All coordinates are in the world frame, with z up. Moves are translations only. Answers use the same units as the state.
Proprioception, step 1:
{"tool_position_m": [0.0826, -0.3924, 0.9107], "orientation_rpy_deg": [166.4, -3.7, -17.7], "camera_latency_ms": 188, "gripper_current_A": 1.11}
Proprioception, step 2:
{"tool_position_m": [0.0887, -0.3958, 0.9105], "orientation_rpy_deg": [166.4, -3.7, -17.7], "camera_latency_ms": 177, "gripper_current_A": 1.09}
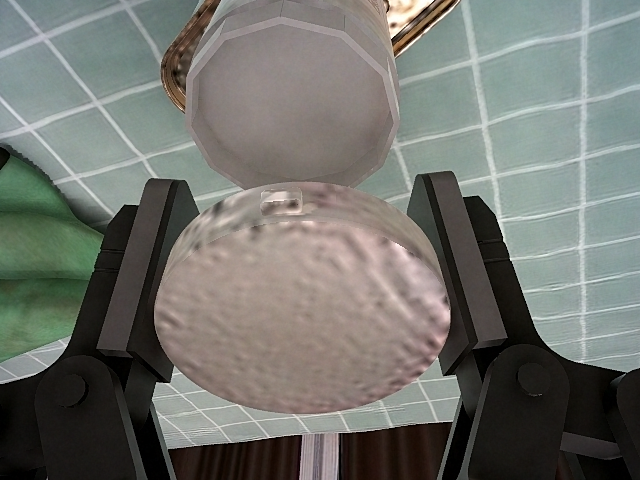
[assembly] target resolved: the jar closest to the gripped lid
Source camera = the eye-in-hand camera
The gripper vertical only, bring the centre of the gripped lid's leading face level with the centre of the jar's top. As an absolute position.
[0.0887, -0.3958, 0.8748]
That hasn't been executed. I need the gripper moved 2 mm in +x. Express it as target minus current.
[0.0020, 0.0000, 0.0000]
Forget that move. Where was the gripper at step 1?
[0.0826, -0.3924, 0.9107]
